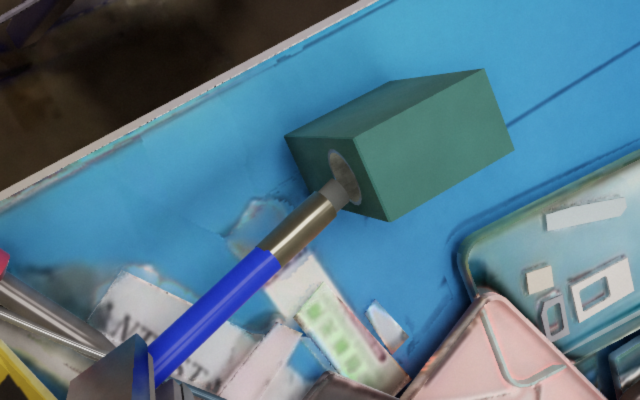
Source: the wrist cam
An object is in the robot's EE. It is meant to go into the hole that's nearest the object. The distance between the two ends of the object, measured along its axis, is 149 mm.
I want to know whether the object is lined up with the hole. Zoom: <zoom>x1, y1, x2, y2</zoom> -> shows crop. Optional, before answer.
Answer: <zoom>200, 90, 380, 270</zoom>
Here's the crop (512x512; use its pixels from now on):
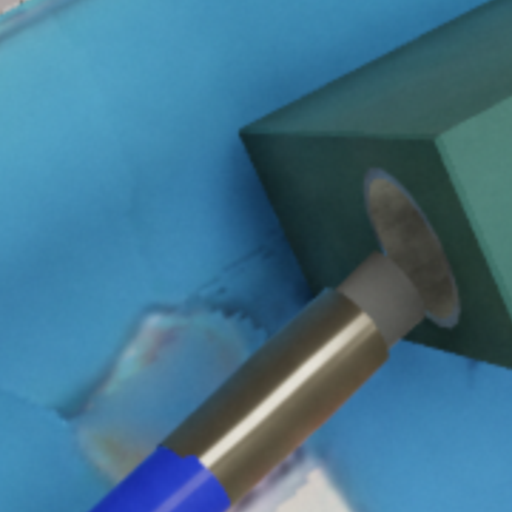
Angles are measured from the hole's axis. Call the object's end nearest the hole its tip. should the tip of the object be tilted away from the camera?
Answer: no
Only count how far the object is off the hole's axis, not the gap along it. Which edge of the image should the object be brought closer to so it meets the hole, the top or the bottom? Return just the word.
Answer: top
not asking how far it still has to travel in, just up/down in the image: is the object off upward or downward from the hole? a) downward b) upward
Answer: a
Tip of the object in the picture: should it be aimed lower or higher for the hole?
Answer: lower
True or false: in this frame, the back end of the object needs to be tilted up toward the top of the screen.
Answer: True
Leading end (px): [398, 284]
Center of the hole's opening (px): [410, 248]
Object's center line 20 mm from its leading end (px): [251, 423]
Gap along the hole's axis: 3.0 mm
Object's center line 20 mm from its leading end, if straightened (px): [219, 384]
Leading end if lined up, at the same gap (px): [384, 263]
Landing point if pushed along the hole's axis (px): [424, 270]
